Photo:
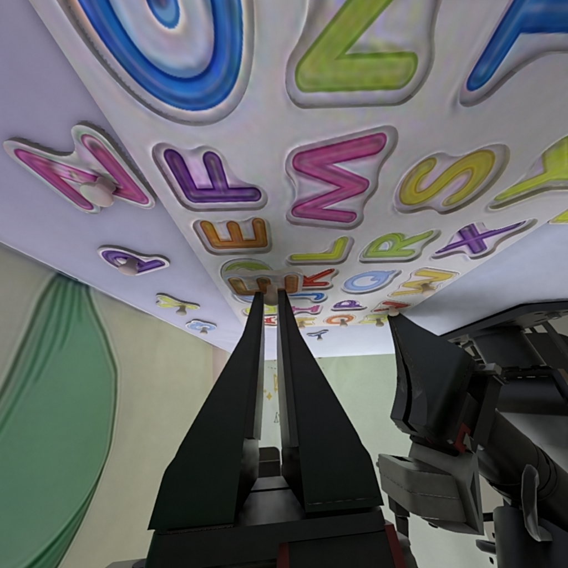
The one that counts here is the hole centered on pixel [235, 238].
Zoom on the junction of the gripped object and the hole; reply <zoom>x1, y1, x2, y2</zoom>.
<zoom>120, 110, 370, 360</zoom>
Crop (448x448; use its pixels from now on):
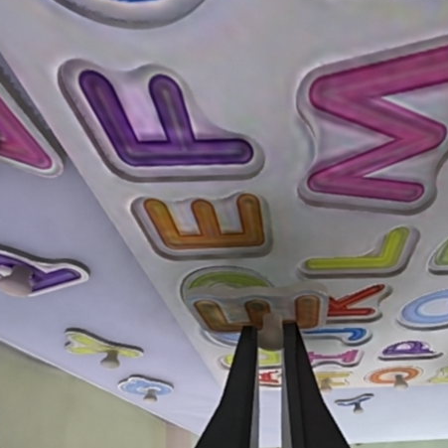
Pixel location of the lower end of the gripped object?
(260, 307)
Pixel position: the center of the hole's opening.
(207, 230)
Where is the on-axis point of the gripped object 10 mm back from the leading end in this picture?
(259, 334)
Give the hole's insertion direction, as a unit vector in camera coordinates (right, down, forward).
[-0.03, -0.86, 0.51]
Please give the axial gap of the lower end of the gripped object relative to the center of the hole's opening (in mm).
27.2 mm
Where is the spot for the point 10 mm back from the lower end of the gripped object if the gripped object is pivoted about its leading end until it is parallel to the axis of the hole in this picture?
(259, 333)
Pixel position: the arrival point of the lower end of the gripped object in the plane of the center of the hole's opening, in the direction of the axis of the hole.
(261, 246)
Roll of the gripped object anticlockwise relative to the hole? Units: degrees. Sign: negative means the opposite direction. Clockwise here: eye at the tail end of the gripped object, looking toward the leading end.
0
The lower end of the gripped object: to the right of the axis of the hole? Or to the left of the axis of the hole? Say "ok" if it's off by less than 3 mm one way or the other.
Right
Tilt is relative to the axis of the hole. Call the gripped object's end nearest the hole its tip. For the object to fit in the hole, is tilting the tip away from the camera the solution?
Yes
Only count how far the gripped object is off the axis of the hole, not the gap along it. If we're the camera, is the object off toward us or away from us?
away from us
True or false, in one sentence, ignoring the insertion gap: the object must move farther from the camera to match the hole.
False, it must not move farther from the camera.
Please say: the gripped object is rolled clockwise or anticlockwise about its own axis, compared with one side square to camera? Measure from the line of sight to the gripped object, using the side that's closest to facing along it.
Anticlockwise
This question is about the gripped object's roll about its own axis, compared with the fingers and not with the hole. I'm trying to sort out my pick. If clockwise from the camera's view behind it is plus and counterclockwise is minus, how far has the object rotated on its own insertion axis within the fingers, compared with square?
-7°
